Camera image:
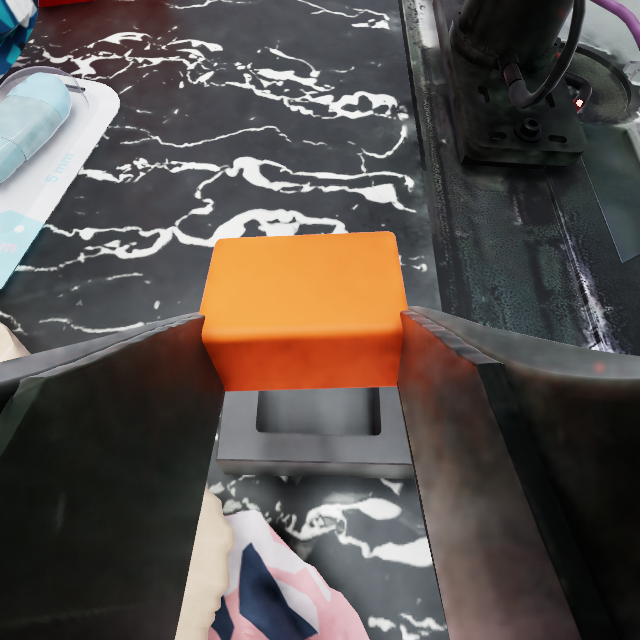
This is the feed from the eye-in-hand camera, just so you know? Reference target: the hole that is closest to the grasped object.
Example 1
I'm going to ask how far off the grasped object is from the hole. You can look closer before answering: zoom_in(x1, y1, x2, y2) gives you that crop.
zoom_in(150, 220, 430, 500)
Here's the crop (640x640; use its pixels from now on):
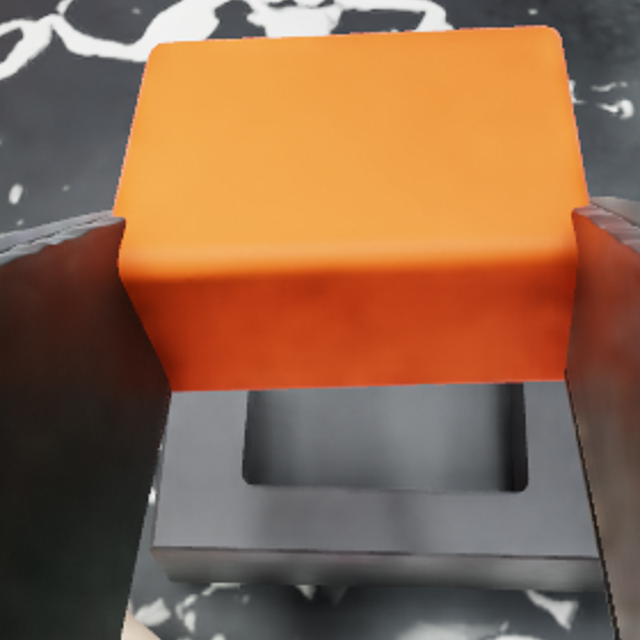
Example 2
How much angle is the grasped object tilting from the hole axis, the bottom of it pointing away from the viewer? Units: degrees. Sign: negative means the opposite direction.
-11
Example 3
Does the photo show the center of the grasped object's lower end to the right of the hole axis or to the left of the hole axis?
left
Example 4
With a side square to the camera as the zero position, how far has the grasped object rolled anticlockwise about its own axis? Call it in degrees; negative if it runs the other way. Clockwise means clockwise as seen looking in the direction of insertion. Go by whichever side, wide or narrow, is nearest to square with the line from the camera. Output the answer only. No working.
-6
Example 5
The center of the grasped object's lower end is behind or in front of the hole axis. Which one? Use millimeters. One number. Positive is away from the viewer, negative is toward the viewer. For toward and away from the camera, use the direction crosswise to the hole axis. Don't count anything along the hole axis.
-8
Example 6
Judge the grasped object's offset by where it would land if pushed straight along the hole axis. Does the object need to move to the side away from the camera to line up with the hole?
Yes
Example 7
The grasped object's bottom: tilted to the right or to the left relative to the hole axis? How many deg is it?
7° right
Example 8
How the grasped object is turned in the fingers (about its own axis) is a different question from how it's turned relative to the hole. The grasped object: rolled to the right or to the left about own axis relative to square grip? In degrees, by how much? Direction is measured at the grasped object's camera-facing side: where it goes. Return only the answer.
0°
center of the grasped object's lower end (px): [364, 272]
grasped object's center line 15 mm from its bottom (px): [354, 180]
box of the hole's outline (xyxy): [240, 293, 529, 493]
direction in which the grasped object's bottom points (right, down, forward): [0.05, 0.65, 0.76]
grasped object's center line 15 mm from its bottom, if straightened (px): [370, 205]
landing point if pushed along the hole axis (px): [351, 431]
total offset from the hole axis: 9 mm
